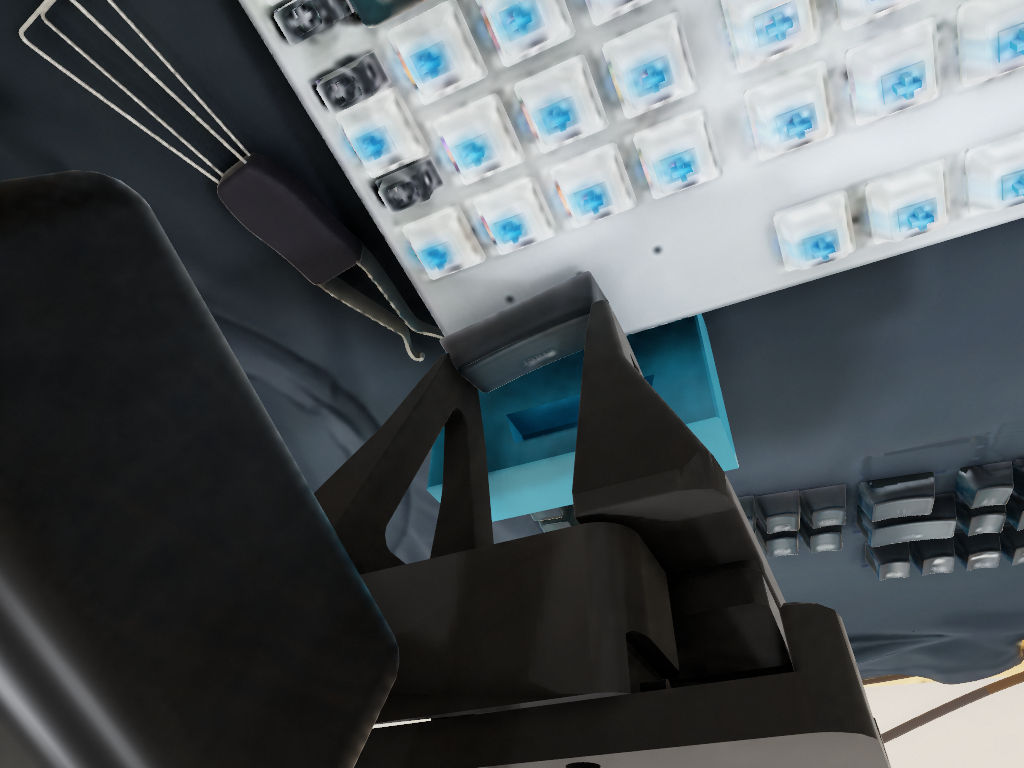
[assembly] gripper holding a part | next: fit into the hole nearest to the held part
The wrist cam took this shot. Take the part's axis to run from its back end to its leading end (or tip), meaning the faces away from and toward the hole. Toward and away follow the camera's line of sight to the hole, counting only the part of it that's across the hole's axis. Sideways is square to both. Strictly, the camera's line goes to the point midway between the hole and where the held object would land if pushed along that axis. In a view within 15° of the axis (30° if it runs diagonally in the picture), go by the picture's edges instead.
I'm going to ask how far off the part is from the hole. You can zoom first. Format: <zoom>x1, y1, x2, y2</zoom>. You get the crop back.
<zoom>380, 230, 710, 560</zoom>
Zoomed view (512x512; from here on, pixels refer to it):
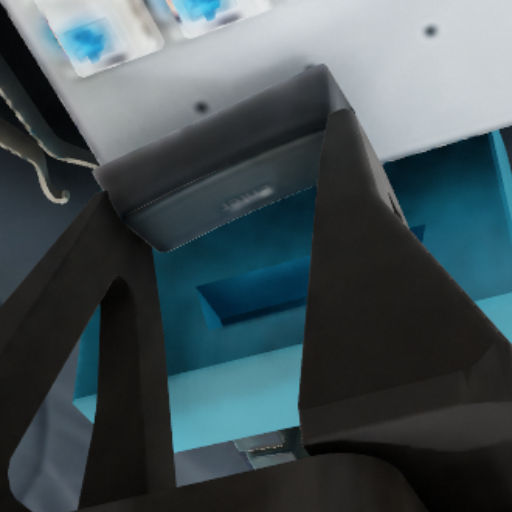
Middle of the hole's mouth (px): x=307, y=280
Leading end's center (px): x=255, y=196
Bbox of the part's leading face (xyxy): [145, 132, 363, 256]
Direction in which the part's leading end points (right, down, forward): [0.44, 0.45, 0.78]
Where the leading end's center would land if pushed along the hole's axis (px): x=294, y=259
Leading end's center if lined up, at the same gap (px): x=268, y=216
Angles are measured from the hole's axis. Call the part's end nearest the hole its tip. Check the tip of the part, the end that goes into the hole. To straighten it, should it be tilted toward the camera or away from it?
Toward the camera
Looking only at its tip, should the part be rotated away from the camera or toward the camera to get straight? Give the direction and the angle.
Toward the camera, 10°
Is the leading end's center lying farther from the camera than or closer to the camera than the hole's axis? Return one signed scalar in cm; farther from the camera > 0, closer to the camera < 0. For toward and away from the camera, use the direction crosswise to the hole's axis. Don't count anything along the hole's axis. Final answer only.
0.59
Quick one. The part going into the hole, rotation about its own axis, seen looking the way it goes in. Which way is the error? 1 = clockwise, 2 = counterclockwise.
2
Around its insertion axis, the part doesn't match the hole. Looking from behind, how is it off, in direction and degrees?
Counter-clockwise by 7°
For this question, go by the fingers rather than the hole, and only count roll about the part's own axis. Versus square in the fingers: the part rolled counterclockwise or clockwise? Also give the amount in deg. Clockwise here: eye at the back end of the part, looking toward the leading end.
Counterclockwise, 7°
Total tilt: 11°
